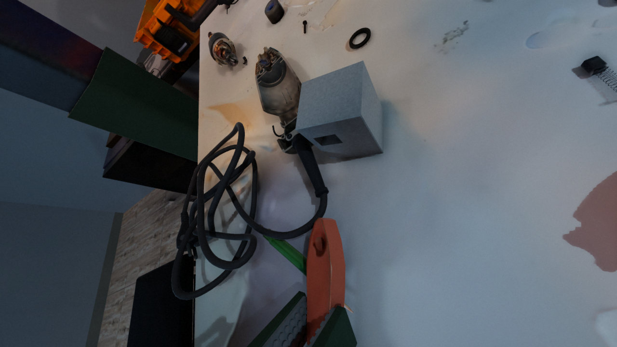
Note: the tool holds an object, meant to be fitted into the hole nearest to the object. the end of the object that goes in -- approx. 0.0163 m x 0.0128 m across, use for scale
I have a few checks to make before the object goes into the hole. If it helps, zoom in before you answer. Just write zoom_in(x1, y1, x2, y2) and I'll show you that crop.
zoom_in(230, 80, 470, 320)
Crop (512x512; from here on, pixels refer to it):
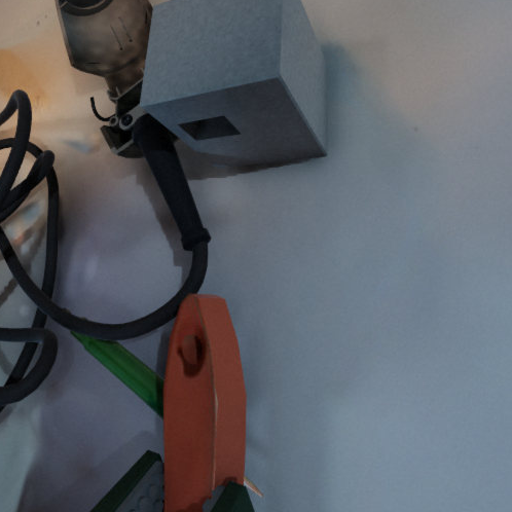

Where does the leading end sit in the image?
(205, 294)

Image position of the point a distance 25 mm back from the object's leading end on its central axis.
(201, 383)

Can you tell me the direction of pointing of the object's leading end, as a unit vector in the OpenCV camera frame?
[0.06, -0.98, 0.20]

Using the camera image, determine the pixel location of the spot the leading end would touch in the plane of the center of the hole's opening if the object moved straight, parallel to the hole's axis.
(218, 126)

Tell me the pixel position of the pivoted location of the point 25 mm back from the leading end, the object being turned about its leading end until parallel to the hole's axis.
(198, 384)

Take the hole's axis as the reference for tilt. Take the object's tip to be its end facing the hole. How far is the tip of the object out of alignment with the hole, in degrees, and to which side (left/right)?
2 degrees, left

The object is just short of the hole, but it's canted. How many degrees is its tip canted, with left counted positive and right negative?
+2°

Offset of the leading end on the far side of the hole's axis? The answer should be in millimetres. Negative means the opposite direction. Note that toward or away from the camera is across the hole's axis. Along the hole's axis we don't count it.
-2.3

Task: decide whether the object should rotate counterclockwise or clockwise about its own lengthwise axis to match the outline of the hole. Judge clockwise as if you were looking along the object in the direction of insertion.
clockwise

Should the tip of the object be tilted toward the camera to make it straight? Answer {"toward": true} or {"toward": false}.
{"toward": false}

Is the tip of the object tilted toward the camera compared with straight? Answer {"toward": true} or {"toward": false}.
{"toward": true}

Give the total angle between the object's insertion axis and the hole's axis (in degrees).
5°
